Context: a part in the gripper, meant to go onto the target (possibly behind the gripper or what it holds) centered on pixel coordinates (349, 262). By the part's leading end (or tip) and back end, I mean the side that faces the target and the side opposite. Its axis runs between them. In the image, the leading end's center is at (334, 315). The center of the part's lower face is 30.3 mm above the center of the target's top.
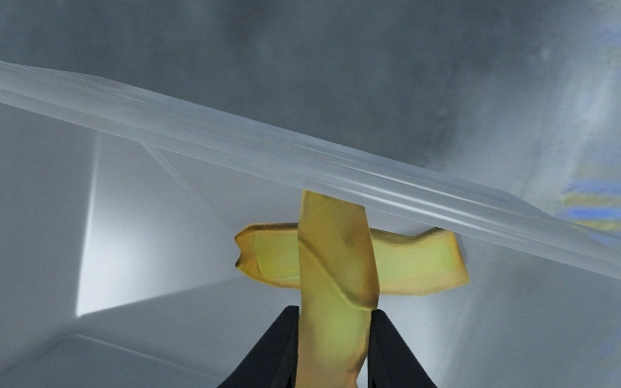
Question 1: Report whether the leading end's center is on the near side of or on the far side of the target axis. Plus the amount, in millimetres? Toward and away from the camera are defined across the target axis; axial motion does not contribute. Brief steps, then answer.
Leading end at (334, 315), target at (349, 262)
Gap along the axis ≈ 30.3 mm
Pushed straight on, it lands at (347, 256)
Its miss has a component of 4.8 px to the near side
Scale that way ≈ 2.82 px/mm
Offset = 4.8 / 2.82 = 1.7 mm
Answer: 1.7 mm to the near side
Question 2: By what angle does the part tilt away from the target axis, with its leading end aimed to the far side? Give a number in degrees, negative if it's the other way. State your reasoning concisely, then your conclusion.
Leading end at (334, 315)
10 mm back along its center line: (333, 348)
If it were straight, that would be at (329, 343)
The difference has a component of 3.7 px to the far side
At about 3.75 px/mm, that's 3.7 / 3.75 = 1.0 mm
Its back end leans asin(1.0 / 10) = 6° that way, so its leading end points to the near side
Answer: -6
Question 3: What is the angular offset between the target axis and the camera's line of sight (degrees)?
29
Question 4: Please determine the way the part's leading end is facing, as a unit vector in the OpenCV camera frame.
[-0.01, -0.35, 0.94]
